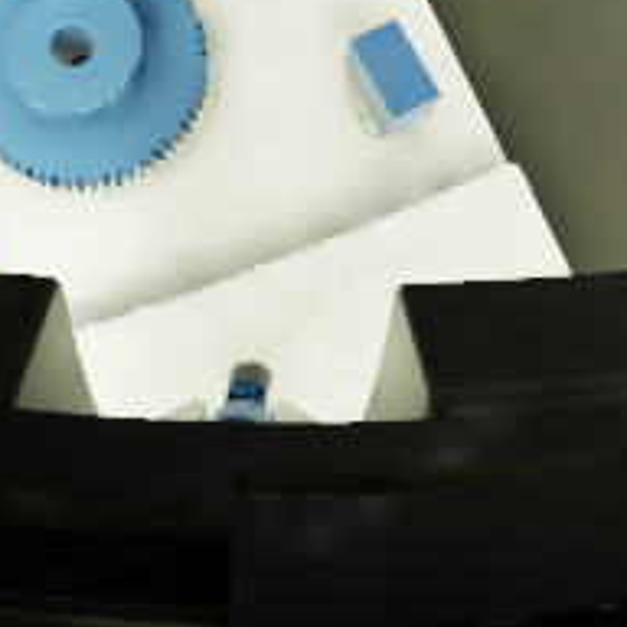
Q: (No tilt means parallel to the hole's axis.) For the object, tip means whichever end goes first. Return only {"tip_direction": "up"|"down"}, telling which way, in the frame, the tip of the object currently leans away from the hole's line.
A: {"tip_direction": "up"}
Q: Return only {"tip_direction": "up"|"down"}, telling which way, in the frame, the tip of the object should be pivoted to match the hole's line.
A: {"tip_direction": "down"}
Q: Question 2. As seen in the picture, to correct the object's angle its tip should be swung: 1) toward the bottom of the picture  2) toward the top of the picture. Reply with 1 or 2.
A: 1
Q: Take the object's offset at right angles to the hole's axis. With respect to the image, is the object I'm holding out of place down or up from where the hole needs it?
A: down
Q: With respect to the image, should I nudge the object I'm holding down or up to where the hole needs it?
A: up
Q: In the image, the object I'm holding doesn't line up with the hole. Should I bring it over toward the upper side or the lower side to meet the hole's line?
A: upper
